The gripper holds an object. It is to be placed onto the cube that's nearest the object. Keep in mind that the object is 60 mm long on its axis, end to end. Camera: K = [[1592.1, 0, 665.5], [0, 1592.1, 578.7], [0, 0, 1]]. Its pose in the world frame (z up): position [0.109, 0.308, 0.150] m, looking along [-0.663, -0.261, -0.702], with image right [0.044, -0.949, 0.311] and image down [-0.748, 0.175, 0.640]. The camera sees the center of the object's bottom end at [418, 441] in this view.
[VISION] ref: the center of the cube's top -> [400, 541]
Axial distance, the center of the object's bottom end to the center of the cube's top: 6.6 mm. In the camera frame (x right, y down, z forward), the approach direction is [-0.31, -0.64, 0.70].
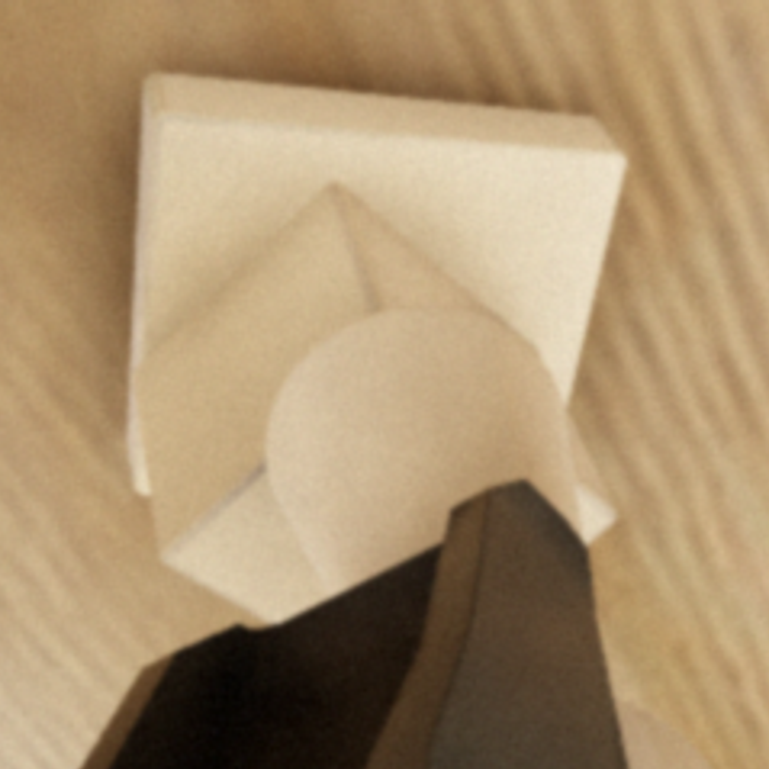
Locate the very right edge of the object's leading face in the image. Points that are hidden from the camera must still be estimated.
[560, 398]
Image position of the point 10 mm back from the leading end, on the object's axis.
[439, 504]
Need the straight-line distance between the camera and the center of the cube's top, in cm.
14.7 cm
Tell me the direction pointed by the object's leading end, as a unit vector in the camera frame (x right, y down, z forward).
[-0.28, -0.55, 0.78]
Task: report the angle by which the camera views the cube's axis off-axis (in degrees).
41 degrees
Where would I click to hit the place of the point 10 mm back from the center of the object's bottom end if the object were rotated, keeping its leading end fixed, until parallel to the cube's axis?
[444, 516]
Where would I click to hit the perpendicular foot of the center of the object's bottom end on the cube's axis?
[414, 588]
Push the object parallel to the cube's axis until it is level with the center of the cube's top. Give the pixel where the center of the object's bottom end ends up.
[402, 395]
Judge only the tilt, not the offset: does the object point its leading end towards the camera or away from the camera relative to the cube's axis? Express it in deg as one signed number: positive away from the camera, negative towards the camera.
7
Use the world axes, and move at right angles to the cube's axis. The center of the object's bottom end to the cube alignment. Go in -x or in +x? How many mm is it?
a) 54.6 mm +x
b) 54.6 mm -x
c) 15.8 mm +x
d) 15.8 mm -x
d
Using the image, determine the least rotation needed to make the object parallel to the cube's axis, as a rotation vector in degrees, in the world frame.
[2, -7, 0]
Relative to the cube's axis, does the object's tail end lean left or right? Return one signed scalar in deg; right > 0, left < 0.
-1
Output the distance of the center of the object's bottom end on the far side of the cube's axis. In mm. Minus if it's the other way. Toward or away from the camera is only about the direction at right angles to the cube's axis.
-15.3
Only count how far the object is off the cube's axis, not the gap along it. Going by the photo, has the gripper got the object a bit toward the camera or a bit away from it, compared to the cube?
A bit toward the camera, 15.3 mm.
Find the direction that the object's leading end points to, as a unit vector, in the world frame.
[-0.12, -0.03, -0.99]
